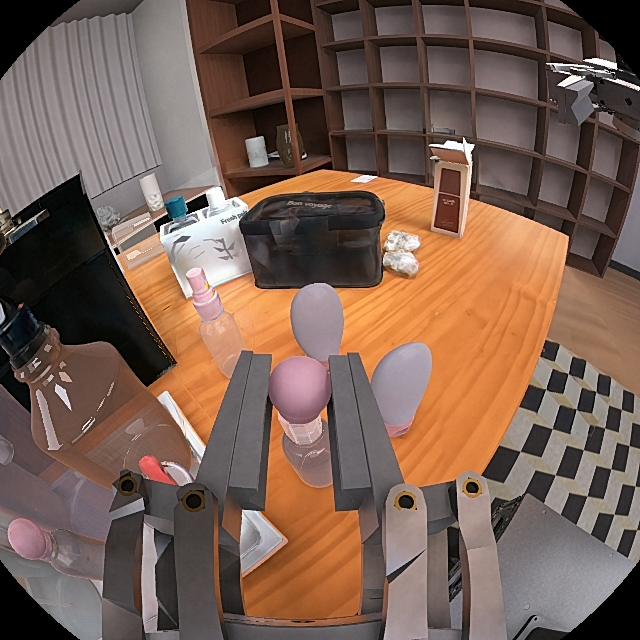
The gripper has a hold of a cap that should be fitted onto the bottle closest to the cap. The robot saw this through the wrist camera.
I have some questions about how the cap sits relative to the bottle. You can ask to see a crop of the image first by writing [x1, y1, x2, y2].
[240, 330, 350, 440]
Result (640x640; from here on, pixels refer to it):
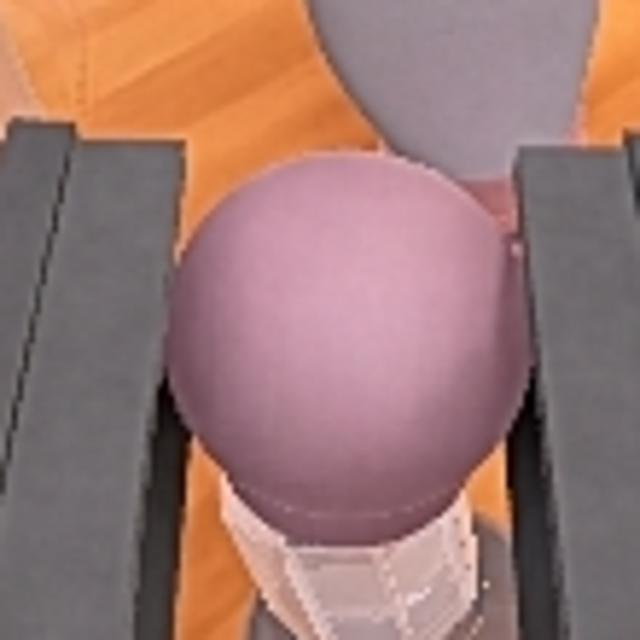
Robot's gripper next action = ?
Swing the cap's top 11° left, pivoting on its leading end. Move the cap 2 mm left. Then guide it straight on.
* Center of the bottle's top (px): (331, 458)
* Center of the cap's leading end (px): (347, 439)
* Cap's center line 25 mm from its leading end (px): (350, 219)
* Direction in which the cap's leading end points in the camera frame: [-0.06, 0.78, 0.62]
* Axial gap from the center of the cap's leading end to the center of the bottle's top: 3 mm
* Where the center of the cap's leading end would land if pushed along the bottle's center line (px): (353, 457)
